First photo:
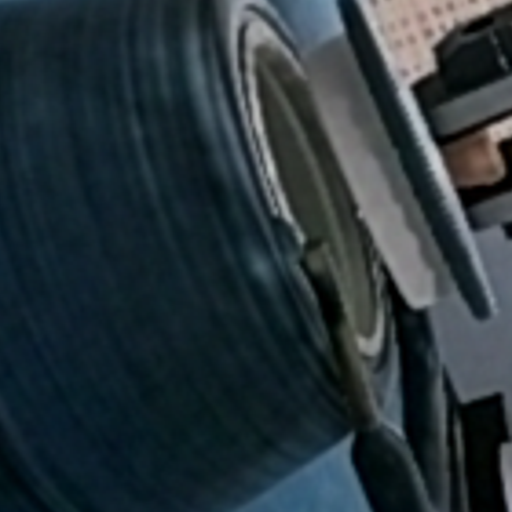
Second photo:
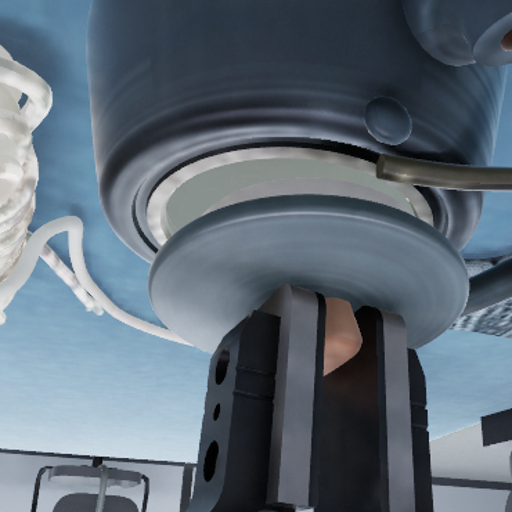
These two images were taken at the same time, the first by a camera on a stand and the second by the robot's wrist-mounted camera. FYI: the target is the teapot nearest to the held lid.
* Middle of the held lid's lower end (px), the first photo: (358, 182)
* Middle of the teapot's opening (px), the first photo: (321, 188)
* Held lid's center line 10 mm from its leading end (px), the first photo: (411, 159)
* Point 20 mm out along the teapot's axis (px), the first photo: (432, 150)
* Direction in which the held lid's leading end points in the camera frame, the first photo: [-0.92, 0.40, 0.00]
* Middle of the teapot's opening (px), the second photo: (290, 234)
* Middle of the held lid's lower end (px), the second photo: (307, 254)
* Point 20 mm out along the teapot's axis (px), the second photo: (286, 323)
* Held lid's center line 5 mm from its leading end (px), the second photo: (307, 275)
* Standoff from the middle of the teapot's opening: 5.7 mm
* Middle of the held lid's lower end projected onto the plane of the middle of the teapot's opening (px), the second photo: (308, 230)
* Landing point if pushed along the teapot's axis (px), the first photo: (327, 192)

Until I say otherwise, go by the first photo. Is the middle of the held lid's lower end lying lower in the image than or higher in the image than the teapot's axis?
Lower

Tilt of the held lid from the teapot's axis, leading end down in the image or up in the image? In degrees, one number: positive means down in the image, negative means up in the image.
+4

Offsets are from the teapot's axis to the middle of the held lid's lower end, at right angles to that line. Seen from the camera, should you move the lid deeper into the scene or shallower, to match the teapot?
Shallower

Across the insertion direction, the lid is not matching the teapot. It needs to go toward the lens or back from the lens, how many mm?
Toward the lens, 4.3 mm.

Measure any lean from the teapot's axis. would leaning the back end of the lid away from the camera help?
no

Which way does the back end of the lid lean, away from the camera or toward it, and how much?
Away from the camera, 6 degrees.
